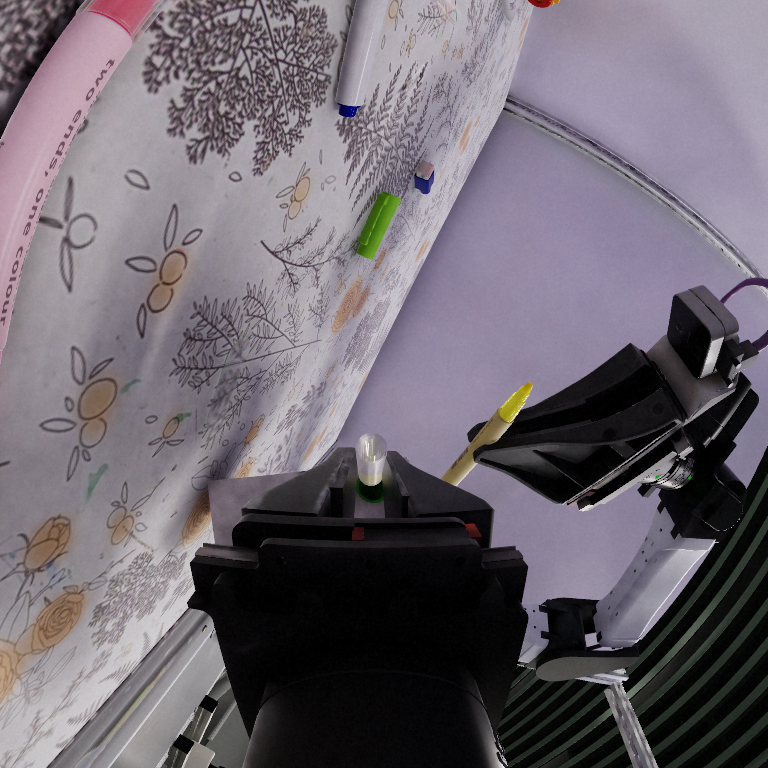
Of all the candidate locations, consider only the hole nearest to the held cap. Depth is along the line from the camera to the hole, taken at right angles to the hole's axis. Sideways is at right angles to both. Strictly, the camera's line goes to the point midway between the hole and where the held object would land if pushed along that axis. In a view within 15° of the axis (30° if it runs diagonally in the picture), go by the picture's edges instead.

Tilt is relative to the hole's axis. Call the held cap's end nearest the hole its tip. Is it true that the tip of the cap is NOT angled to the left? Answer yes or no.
yes

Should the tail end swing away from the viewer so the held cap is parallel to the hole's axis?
Yes

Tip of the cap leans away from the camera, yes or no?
Yes

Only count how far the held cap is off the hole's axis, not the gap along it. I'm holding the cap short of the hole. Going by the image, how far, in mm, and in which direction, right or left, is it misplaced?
4.2 mm, left

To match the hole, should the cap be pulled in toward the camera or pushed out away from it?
Pulled in

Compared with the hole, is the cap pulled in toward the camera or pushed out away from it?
Pushed out

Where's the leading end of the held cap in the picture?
[370, 474]

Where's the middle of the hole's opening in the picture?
[372, 487]

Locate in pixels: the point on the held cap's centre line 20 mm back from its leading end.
[371, 462]

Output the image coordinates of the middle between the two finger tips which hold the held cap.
[370, 478]

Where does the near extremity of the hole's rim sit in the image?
[365, 498]

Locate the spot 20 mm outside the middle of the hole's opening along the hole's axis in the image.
[383, 470]

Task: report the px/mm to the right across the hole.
1.9

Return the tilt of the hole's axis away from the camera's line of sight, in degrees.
30

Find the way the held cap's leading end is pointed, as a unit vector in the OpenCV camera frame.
[-0.04, 0.49, 0.87]

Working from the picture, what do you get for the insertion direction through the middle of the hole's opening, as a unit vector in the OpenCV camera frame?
[-0.29, 0.64, 0.72]

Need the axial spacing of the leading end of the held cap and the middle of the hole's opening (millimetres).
9.5

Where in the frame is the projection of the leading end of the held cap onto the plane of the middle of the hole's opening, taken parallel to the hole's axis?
[366, 482]

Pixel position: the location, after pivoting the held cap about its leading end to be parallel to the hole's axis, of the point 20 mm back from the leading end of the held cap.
[382, 454]
